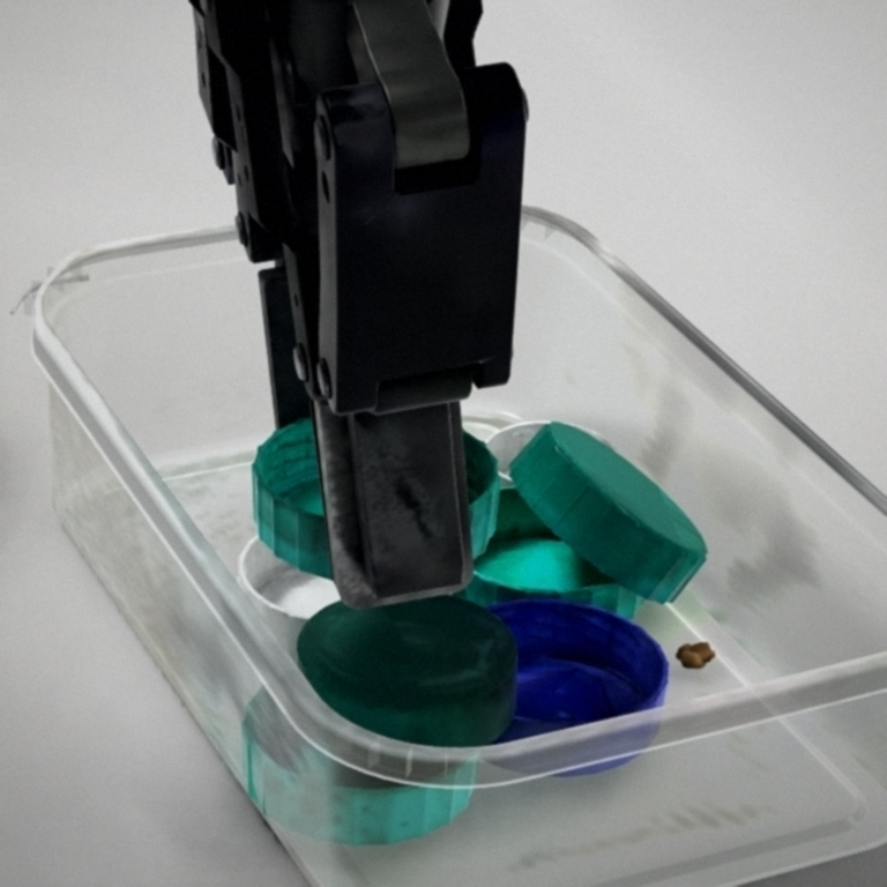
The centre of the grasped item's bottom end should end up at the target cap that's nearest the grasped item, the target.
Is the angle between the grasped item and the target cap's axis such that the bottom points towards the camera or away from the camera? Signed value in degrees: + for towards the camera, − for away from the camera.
+1

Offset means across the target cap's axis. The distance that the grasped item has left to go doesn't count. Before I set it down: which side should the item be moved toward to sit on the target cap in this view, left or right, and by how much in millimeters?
Right, 6 millimeters

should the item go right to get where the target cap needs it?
yes

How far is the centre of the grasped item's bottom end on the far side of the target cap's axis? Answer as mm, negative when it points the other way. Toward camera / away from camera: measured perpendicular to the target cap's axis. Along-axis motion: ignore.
-1

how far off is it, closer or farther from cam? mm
closer, 1 mm

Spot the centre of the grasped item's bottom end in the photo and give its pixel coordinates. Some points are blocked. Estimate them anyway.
[374, 528]

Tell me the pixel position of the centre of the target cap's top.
[407, 645]

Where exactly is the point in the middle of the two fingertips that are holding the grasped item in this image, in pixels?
[379, 523]

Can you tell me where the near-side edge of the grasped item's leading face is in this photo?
[371, 590]

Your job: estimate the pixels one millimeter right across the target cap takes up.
5.9

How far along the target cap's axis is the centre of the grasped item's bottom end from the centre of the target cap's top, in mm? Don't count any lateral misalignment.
23 mm

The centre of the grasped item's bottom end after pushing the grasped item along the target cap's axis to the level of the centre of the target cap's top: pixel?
[370, 646]
